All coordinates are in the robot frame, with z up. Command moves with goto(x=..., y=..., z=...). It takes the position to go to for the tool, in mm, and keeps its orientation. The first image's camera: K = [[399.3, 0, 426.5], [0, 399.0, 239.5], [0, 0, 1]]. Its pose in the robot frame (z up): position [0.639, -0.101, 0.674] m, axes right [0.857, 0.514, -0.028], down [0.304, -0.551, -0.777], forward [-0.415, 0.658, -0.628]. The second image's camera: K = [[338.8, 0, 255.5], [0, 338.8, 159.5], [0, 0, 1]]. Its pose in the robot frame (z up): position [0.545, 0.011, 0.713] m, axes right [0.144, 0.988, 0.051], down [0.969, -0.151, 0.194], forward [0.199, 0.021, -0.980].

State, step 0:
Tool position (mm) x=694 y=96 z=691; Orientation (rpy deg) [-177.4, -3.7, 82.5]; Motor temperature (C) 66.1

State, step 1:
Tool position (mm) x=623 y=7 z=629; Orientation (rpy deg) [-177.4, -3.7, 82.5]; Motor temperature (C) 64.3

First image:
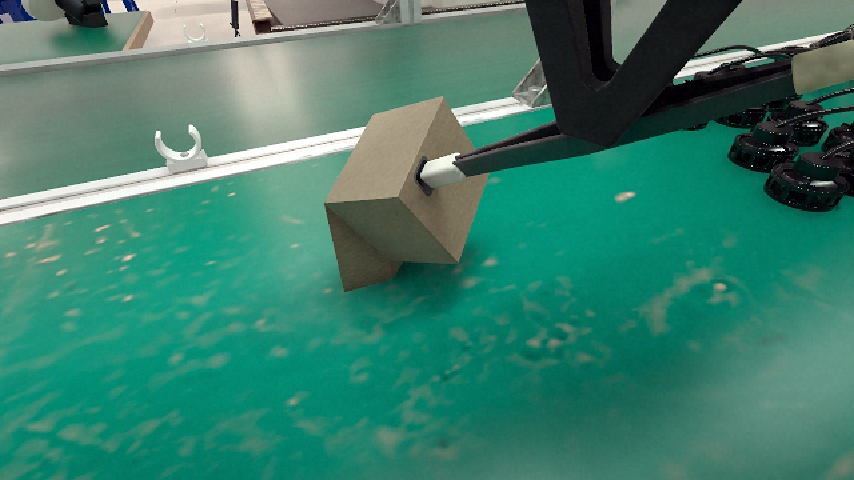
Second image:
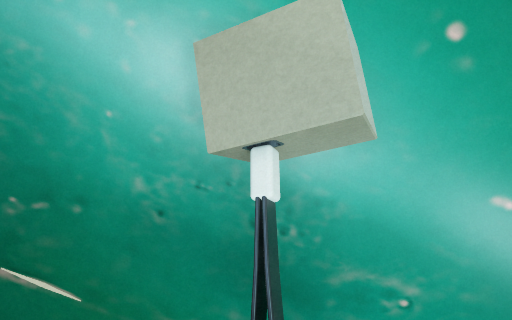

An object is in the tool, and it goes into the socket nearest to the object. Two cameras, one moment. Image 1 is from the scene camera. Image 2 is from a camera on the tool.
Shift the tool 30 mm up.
goto(x=623, y=7, z=659)
